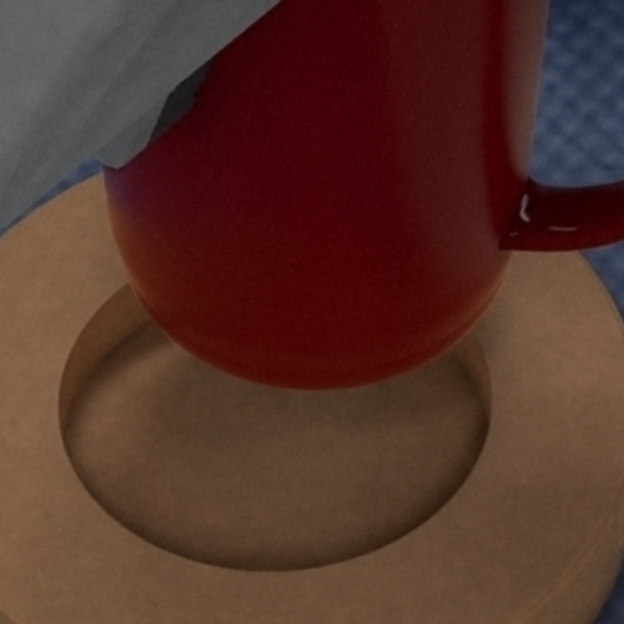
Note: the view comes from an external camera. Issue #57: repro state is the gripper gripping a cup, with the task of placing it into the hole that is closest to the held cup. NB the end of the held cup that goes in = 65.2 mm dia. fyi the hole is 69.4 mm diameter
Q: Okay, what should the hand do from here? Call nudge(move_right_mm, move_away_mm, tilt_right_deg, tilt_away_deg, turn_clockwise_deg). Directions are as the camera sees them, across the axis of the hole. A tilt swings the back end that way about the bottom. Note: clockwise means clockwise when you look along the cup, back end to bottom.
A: nudge(-7.5, -16.8, -1, 1, 0)
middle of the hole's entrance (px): [274, 396]
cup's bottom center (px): [315, 244]
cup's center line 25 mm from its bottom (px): [316, 136]
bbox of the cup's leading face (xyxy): [123, 104, 507, 394]
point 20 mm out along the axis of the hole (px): [270, 314]
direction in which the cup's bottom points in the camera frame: [0.02, 0.61, 0.79]
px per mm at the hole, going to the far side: 4.8
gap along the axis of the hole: 0.017 m
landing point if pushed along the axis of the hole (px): [317, 315]
